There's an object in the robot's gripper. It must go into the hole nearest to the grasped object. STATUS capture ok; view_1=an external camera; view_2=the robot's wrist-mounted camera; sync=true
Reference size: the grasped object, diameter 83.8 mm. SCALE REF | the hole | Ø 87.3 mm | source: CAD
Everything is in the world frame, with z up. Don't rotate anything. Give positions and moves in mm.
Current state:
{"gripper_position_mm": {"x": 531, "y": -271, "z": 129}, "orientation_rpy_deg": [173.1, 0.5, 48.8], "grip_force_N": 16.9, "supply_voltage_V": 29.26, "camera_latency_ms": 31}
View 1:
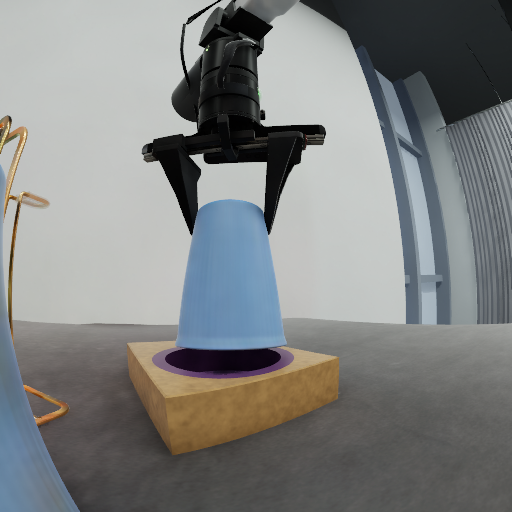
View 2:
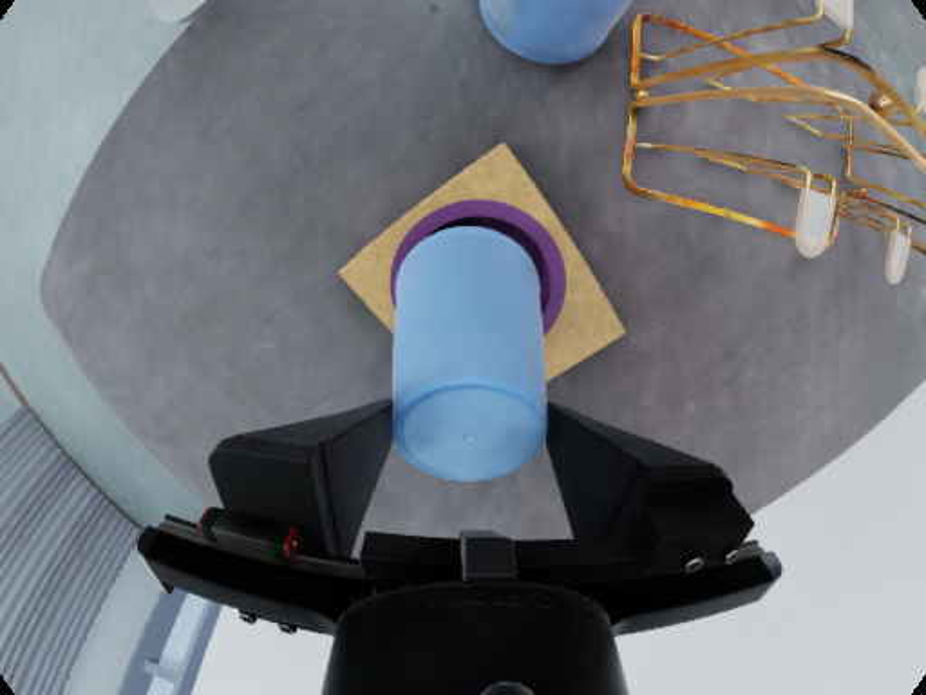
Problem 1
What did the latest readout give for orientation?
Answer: [173.1, 0.5, 48.8]
